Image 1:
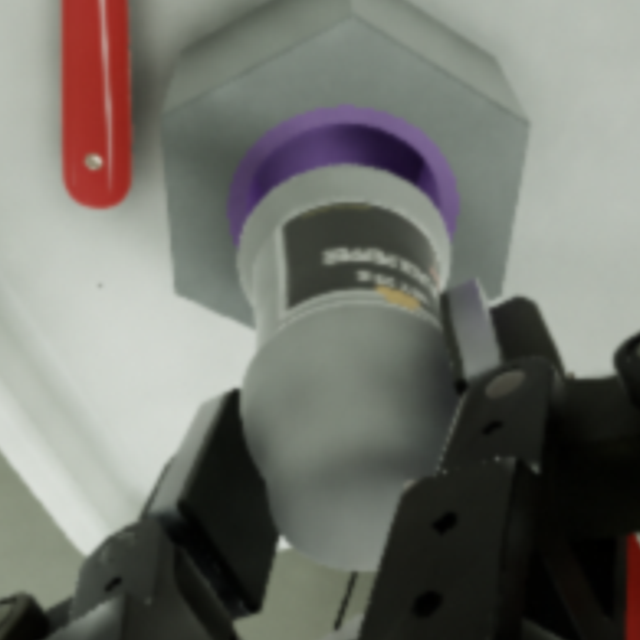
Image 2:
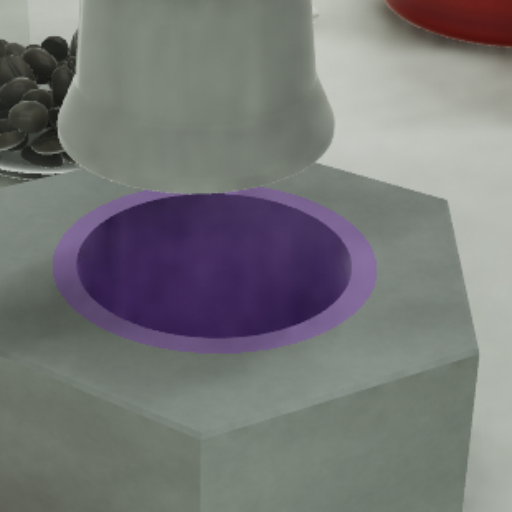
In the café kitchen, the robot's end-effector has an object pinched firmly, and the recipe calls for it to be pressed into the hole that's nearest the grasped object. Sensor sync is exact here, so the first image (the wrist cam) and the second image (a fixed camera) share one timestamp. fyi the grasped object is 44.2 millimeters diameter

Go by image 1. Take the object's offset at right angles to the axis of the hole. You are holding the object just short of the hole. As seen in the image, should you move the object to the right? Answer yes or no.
Yes
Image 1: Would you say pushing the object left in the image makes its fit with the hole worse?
Yes
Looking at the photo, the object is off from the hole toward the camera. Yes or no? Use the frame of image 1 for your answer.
Yes
